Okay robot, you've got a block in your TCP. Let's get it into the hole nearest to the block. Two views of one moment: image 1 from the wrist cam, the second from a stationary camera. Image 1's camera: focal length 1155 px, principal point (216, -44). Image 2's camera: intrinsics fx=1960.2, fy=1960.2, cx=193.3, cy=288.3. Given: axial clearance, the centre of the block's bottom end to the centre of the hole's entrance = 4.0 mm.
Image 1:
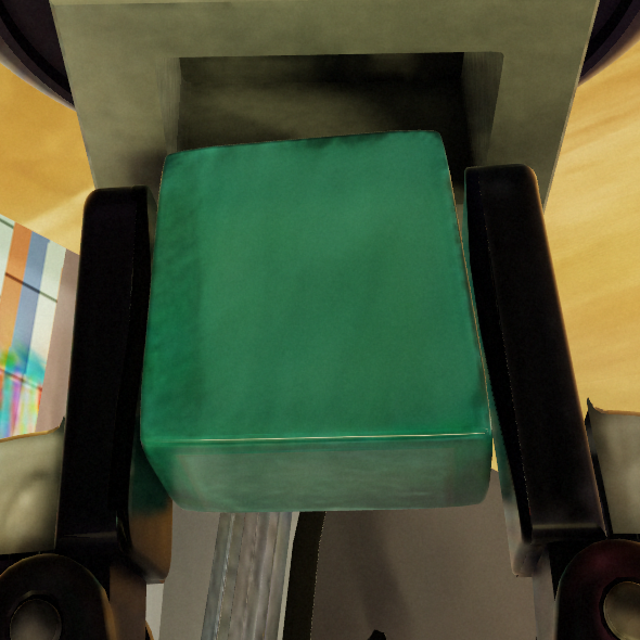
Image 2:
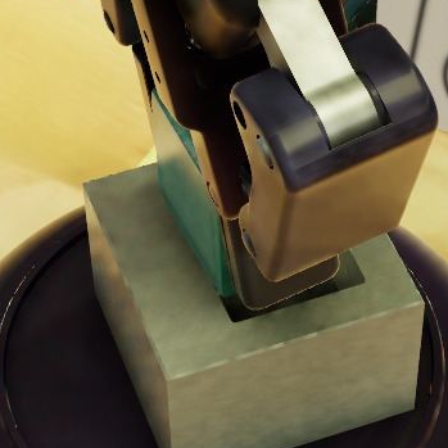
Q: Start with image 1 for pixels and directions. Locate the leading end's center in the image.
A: (312, 188)
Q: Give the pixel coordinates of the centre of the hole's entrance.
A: (326, 136)
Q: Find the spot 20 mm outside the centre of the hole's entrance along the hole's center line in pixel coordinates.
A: (333, 288)
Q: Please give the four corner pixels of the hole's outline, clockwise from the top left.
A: (151, 57), (507, 51), (478, 204), (175, 207)
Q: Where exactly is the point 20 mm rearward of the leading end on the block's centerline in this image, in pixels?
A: (317, 350)
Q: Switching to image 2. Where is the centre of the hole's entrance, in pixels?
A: (267, 236)
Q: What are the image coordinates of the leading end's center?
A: (242, 225)
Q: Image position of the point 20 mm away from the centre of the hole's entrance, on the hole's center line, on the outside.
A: (267, 175)
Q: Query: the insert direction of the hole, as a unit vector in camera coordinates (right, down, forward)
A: [0.03, 0.62, 0.79]
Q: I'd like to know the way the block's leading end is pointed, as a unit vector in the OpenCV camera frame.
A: [0.09, 0.60, 0.80]
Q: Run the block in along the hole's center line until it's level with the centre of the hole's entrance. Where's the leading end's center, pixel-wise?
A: (242, 236)
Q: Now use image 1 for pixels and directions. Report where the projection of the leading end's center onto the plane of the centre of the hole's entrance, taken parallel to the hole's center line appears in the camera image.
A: (311, 160)
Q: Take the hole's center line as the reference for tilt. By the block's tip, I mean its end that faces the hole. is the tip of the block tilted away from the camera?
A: no
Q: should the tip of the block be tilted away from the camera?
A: yes
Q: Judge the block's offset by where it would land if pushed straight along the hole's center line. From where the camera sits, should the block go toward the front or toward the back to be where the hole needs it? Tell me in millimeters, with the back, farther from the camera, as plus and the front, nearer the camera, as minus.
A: -5 mm
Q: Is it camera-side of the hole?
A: No.
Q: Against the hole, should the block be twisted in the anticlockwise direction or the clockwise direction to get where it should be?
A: clockwise
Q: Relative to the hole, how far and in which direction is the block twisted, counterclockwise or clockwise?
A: It's twisted 6° counterclockwise.
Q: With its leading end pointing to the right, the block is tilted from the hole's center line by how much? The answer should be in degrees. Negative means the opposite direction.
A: 0
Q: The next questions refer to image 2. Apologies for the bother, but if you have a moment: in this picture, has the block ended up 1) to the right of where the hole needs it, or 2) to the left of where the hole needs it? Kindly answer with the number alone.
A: 2
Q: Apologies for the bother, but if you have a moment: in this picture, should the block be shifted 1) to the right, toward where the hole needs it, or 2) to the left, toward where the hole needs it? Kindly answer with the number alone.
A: 1
